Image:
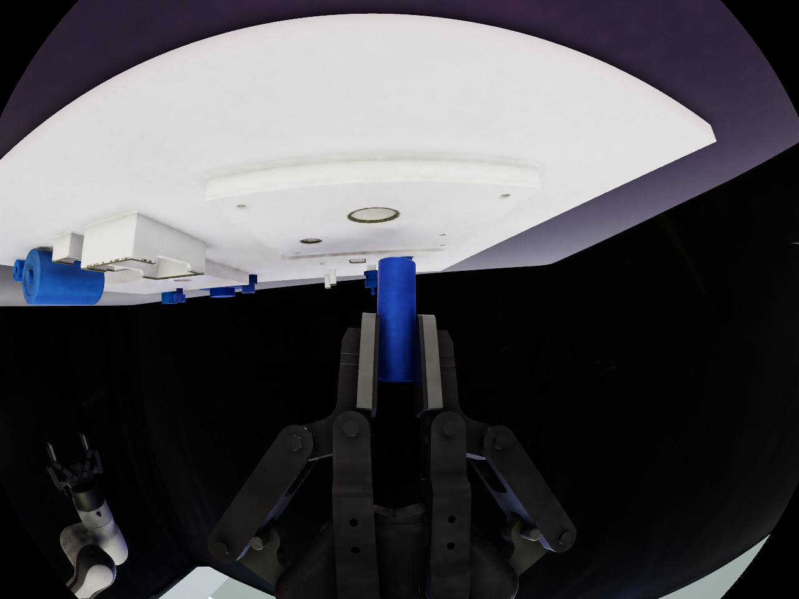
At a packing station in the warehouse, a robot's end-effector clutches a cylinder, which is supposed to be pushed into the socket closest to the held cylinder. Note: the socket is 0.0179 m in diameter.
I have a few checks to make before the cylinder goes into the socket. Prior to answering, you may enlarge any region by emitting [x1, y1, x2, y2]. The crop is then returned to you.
[290, 160, 550, 420]
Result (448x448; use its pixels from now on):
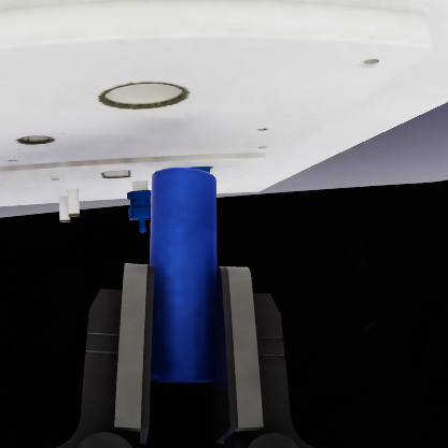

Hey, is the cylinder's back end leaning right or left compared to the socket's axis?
Left

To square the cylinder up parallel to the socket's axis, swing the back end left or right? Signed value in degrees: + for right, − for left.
4

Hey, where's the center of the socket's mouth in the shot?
[143, 96]

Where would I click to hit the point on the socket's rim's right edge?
[183, 94]

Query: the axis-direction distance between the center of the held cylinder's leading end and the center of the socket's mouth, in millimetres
17.5

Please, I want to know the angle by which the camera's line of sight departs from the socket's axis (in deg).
73

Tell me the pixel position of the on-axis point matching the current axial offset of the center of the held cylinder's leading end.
[147, 171]

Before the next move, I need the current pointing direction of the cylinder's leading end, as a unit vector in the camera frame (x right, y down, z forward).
[0.01, -0.98, 0.18]

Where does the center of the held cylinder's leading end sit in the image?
[184, 175]

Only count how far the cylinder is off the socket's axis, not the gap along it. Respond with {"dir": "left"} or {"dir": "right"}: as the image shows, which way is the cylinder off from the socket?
{"dir": "right"}

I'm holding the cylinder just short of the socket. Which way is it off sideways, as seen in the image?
Right.

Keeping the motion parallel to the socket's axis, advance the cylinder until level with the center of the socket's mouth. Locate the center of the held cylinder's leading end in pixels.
[179, 106]

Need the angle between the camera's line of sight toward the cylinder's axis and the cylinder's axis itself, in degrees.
73

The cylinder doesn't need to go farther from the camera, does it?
No, it doesn't.

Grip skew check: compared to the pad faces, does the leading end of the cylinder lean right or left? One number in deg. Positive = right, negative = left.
-1

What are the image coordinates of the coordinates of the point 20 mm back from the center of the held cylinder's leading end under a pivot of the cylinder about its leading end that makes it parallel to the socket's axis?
[189, 257]

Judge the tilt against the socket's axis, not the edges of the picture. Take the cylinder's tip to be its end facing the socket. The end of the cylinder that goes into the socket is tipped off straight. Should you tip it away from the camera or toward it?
toward

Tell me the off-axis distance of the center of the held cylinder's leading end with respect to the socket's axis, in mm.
13.2
